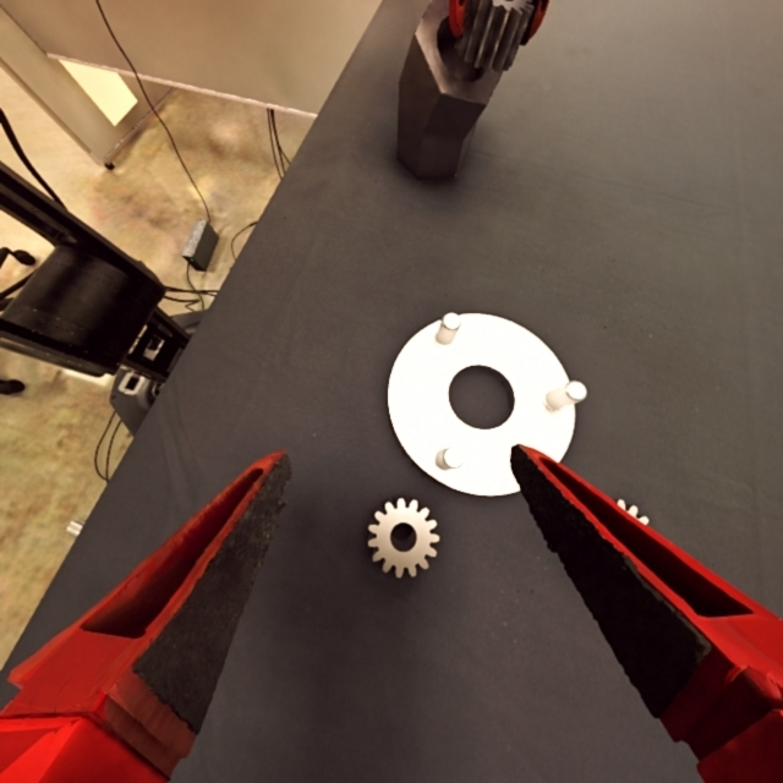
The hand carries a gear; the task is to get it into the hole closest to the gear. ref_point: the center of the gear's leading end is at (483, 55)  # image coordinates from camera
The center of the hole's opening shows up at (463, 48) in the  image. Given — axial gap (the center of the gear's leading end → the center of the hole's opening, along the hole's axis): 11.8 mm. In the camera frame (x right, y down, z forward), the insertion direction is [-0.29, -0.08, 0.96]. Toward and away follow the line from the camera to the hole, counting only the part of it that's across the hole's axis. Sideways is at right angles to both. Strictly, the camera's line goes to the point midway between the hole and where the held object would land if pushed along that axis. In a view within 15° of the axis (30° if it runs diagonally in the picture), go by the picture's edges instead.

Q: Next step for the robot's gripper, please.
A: Tilt the gear's tail end 16° right and 19° towards the camera, pivoting on its leading end. Move the gear 14 mm left and 8 mm away from the camera. Then push it straight in.
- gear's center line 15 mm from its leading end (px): (494, 21)
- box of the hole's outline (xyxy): [436, 14, 488, 81]
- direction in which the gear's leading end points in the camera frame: [-0.15, 0.33, 0.93]
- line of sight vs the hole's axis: 54°
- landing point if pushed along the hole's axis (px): (473, 73)
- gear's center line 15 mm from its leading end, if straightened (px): (497, 30)
